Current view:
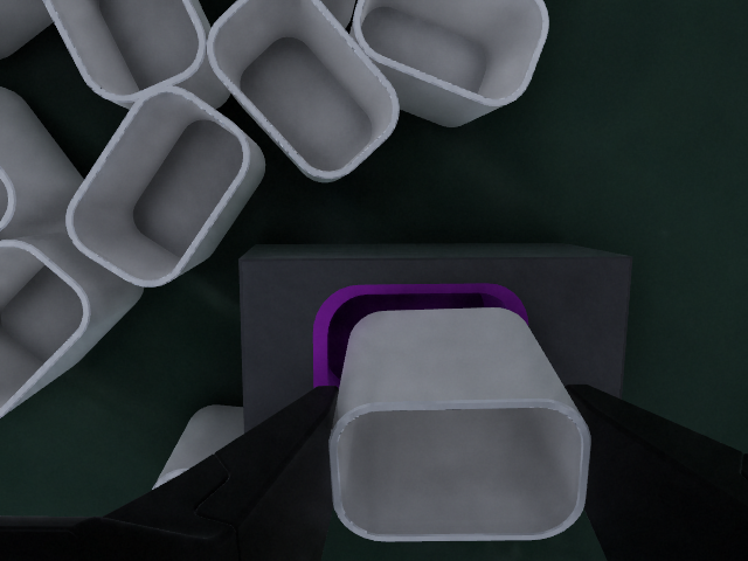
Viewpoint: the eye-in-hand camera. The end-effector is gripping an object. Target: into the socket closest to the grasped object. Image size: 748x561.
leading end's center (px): (439, 361)
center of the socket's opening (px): (422, 356)
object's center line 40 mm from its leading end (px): (457, 467)
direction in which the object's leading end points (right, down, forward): [0.04, -0.30, 0.95]
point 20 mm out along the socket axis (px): (441, 383)
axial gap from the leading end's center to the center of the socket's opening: 5.2 mm
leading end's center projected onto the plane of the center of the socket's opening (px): (434, 355)
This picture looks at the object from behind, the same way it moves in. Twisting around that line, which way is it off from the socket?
Counterclockwise.
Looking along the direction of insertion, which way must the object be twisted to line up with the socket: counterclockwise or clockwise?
clockwise
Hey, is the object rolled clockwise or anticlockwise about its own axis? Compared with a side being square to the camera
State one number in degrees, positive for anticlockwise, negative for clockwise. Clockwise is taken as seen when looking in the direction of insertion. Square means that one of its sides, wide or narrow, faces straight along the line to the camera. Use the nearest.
-8
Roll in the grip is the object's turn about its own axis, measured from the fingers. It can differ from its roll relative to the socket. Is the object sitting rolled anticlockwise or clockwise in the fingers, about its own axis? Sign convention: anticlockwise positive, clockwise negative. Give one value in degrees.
+1
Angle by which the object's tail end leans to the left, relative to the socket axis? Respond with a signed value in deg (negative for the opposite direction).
+8
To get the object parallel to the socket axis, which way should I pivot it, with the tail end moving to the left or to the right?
right
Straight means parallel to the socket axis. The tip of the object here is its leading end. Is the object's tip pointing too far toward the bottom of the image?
No
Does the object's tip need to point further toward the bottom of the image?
Yes
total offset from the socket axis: 3.0 mm
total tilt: 12°
